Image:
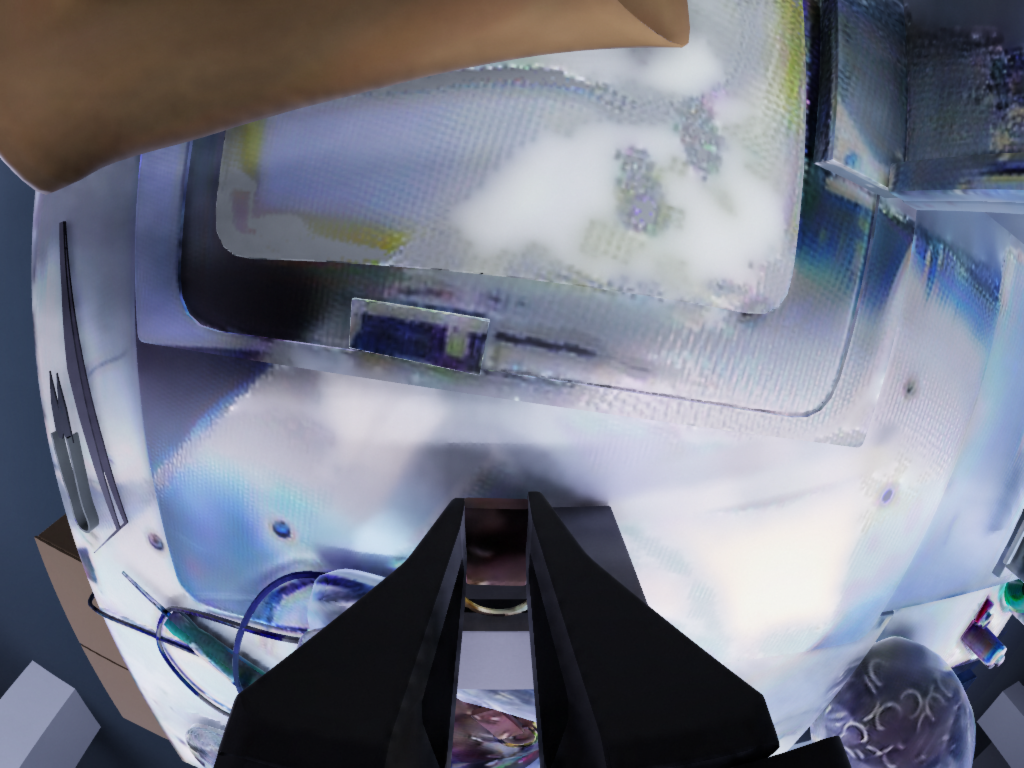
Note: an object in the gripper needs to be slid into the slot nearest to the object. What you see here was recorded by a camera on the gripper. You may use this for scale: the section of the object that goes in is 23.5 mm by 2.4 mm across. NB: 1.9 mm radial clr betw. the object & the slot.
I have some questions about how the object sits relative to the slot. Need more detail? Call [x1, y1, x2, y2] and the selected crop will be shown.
[360, 430, 590, 660]
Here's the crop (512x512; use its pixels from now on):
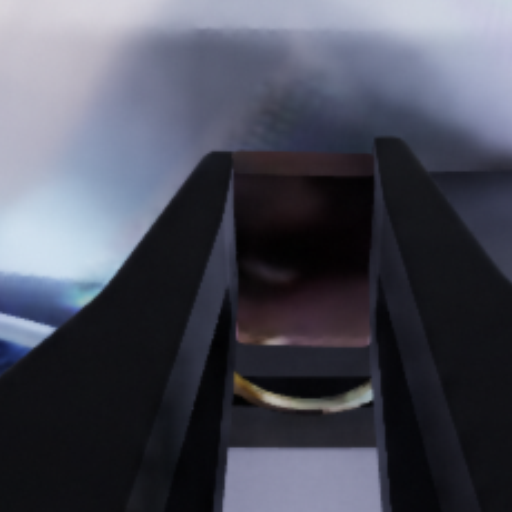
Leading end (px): [305, 411]
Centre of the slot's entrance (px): [304, 391]
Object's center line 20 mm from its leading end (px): [304, 322]
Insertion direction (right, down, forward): [-0.01, 0.96, 0.29]
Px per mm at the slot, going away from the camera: 4.9
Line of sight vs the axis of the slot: 46.5 degrees
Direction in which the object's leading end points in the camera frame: [-0.02, 0.88, 0.48]
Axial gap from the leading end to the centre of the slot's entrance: 0.3 mm
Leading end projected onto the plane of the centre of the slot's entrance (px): [305, 413]

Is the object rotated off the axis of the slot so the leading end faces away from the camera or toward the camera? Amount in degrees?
11.9 degrees away

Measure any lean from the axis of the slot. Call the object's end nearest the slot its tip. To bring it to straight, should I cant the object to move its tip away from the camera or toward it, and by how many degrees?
Tip toward the camera, 11.9°

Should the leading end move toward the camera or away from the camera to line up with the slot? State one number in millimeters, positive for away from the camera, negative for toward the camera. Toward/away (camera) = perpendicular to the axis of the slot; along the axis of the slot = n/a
4.4

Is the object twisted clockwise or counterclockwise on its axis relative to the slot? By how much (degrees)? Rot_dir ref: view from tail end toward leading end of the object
1.5 degrees clockwise

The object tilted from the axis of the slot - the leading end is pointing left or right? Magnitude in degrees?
0.1 degrees left
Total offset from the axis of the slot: 4.4 mm
